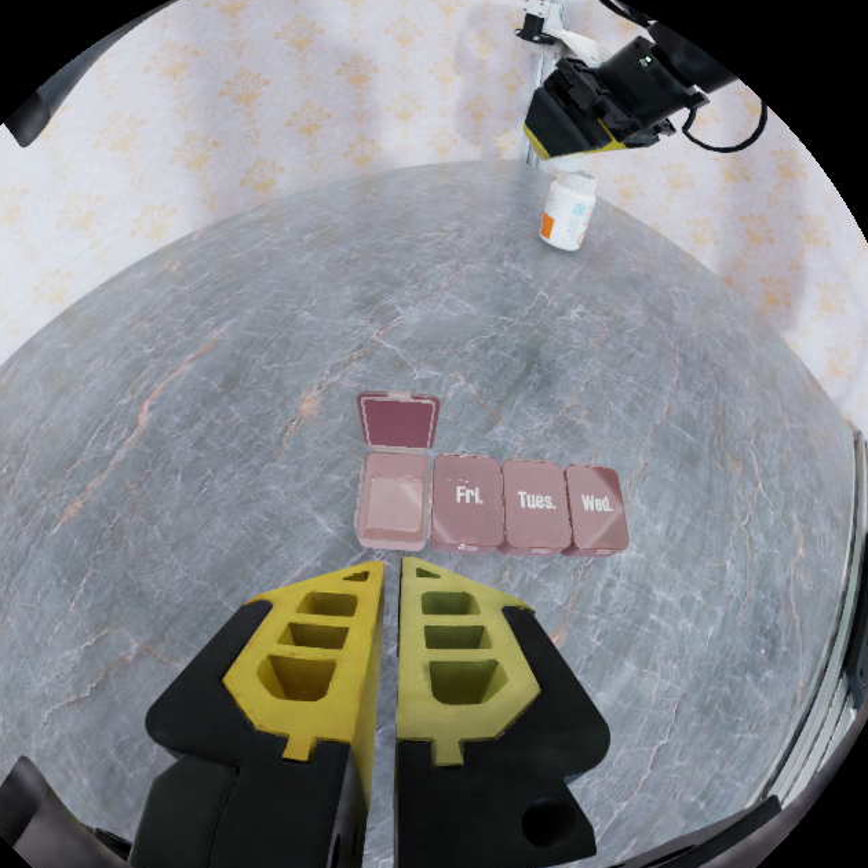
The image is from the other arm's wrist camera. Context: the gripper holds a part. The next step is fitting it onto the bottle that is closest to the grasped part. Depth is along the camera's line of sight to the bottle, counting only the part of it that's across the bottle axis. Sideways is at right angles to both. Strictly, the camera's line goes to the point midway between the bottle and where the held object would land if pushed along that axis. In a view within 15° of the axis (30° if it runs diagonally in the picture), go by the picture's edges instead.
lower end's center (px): (557, 158)
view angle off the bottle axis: 79.3 degrees
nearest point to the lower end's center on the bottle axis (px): (581, 164)
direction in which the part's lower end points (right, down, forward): [-0.09, 0.11, 0.99]
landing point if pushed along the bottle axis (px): (555, 166)
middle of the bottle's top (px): (579, 172)
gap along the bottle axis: 8.6 mm
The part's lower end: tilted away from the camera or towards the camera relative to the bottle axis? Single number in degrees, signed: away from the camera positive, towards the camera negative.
15.8
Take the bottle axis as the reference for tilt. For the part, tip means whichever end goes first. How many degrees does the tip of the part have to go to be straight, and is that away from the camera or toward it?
15.8°, toward the camera
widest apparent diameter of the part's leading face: 48 px
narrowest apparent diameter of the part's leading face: 17 px
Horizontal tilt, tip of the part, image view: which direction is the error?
Left
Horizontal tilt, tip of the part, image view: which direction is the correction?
Right
